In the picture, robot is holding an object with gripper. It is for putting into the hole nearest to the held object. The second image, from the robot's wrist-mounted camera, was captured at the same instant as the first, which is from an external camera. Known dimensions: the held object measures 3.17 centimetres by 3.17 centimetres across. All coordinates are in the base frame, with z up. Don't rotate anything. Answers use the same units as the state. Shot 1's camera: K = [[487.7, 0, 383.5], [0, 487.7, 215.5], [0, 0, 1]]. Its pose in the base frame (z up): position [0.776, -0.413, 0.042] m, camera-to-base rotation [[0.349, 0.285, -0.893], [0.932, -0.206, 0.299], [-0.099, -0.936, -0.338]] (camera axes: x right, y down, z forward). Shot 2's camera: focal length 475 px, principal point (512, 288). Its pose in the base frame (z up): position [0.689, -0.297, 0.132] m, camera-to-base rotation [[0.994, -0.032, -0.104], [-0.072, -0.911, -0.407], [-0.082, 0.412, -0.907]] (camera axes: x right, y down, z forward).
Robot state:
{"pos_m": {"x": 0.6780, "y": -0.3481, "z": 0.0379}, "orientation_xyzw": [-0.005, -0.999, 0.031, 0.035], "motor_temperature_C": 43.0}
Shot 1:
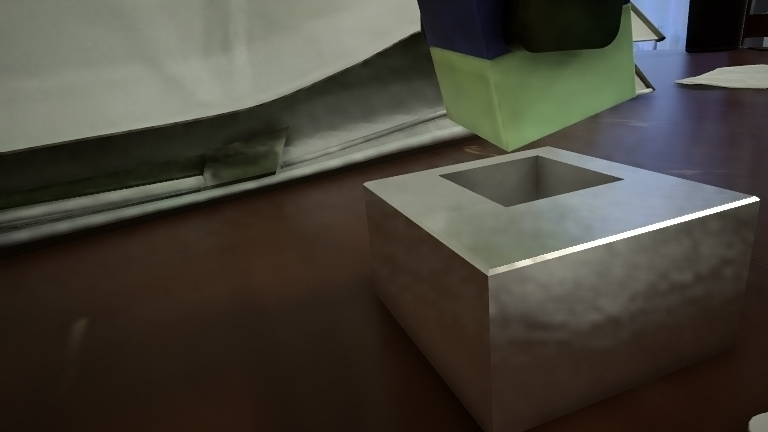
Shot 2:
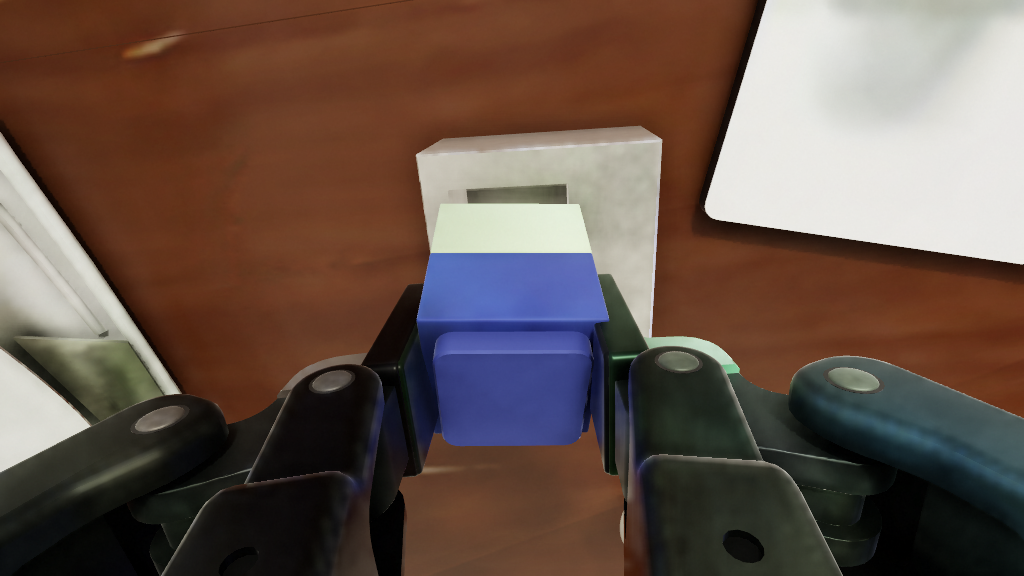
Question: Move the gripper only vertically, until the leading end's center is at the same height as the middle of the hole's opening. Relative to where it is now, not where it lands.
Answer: {"x": 0.0000, "y": 0.0000, "z": -0.0169}
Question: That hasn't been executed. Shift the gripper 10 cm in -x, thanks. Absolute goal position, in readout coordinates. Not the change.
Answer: {"x": 0.5780, "y": -0.3481, "z": 0.0379}
